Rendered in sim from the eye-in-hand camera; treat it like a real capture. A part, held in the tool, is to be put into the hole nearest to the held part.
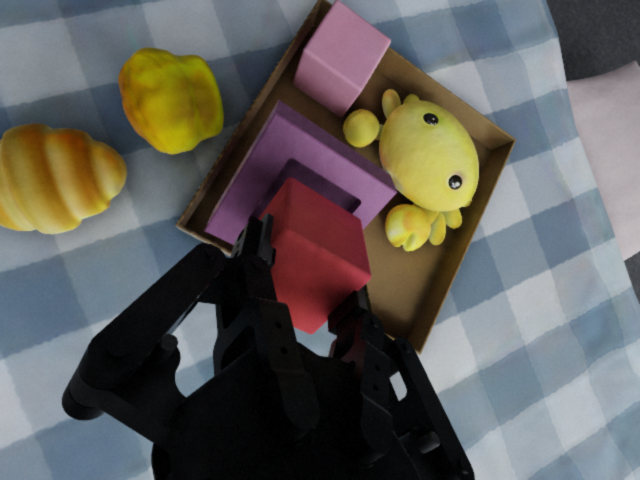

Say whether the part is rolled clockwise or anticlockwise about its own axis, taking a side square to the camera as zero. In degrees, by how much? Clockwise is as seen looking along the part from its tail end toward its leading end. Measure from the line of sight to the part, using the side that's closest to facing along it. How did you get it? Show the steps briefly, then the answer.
Across its leading end, its midline runs from [265, 207] to [335, 247]
Square to the camera, that would run from [259, 227] to [344, 229]
So it's rolled about 33° clockwise
Final answer: 33 degrees clockwise
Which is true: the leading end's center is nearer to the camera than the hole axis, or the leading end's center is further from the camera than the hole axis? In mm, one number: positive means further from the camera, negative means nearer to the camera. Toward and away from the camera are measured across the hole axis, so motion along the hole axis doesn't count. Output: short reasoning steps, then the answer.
Leading end at [302, 228], hole at [303, 212]
Gap along the axis ≈ 12.3 mm
Pushed straight in, it lands at [302, 217]
Its miss has a component of 5.2 px further from the camera
Scale that way ≈ 1.39 px/mm
Offset = 5.2 / 1.39 = 3.7 mm
Final answer: 3.7
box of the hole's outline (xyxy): [246, 156, 363, 257]
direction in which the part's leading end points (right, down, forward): [-0.02, -0.59, 0.80]
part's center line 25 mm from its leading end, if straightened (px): [300, 255]
